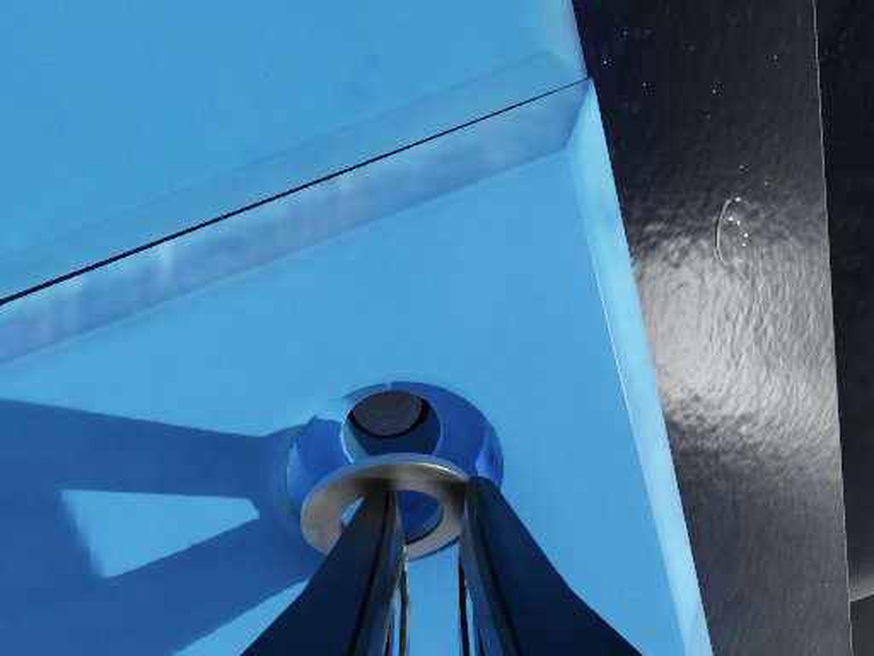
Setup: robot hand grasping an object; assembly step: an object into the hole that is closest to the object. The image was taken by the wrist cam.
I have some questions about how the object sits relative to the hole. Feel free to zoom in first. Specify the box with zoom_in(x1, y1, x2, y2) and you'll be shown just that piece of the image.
zoom_in(160, 236, 580, 656)
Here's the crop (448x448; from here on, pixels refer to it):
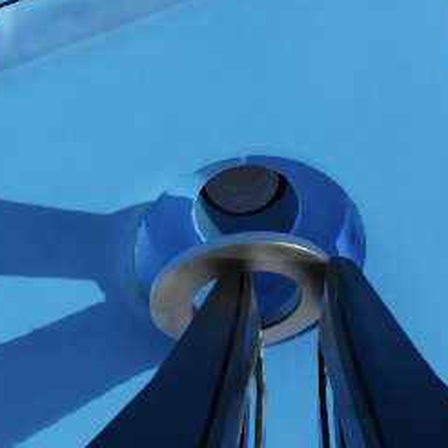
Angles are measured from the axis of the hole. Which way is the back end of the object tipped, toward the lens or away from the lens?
Away from the lens
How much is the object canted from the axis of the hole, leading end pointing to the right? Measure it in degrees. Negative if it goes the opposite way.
-1
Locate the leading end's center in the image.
(244, 288)
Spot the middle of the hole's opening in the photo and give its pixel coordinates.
(252, 259)
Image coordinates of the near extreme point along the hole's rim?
(243, 156)
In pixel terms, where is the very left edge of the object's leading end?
(151, 302)
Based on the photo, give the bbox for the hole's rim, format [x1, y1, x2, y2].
[135, 157, 364, 348]
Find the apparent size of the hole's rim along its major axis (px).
230
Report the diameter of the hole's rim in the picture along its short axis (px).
189
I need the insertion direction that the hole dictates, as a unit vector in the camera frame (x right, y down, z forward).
[-0.13, -0.36, 0.92]
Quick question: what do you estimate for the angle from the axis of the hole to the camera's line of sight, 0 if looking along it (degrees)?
37
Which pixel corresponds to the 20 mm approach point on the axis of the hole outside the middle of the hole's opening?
(262, 345)
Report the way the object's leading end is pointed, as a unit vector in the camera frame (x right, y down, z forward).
[-0.16, -0.63, 0.76]
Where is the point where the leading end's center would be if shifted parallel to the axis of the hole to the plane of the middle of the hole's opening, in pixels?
(242, 261)
